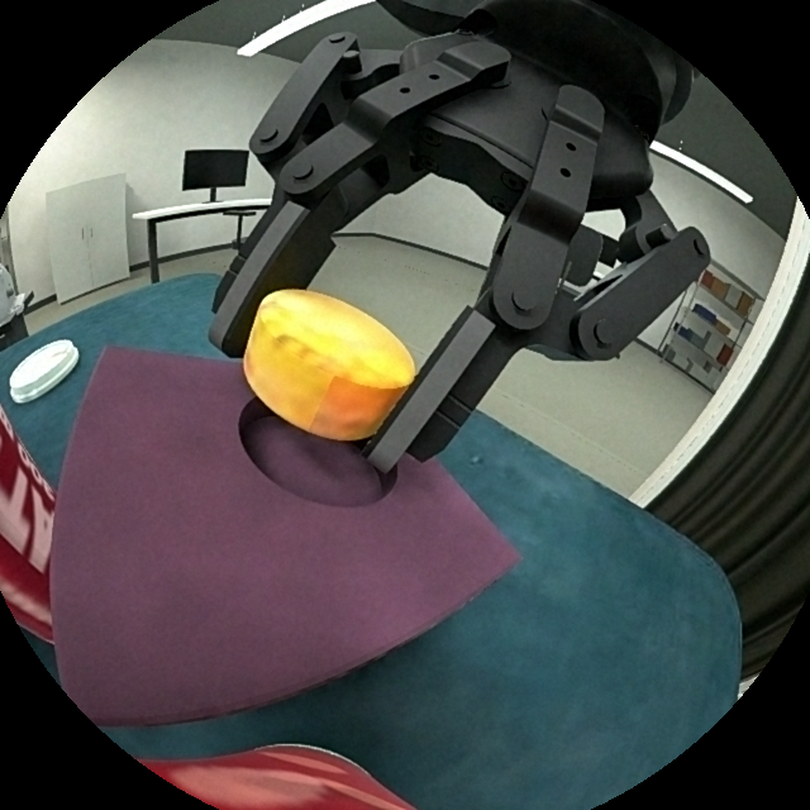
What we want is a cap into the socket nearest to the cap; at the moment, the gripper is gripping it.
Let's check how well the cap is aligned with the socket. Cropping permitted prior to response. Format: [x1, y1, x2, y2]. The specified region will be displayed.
[80, 270, 410, 600]
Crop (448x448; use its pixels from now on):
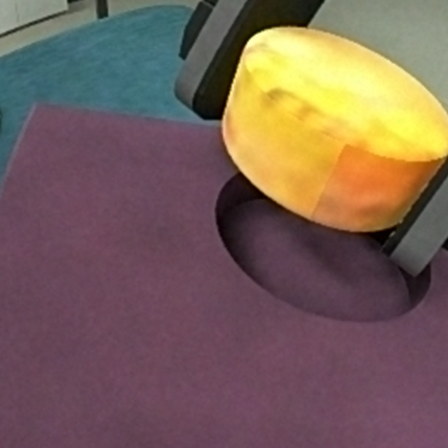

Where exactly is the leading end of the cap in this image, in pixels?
(323, 154)

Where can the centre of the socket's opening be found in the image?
(328, 229)

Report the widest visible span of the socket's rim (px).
231

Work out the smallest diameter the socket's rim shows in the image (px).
138

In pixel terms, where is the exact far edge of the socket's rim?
(347, 178)

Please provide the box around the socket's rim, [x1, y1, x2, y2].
[215, 163, 431, 322]

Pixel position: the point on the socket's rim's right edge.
(432, 271)

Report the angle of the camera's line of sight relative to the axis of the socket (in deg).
55.0

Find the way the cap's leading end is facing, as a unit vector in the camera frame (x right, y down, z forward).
[-0.51, 0.71, 0.49]

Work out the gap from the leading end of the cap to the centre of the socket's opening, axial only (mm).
12.4

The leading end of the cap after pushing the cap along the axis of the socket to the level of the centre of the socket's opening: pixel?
(302, 207)

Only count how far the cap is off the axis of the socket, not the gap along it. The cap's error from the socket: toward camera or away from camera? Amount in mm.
Away from camera, 3.3 mm.

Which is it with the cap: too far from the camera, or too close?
Too far from the camera, 3.3 mm.

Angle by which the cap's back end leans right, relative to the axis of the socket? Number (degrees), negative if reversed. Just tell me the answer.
2.5

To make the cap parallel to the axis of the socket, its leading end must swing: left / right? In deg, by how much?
2.5° right

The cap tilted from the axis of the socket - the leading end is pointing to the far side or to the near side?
Far side

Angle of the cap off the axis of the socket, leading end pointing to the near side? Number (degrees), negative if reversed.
-8.1
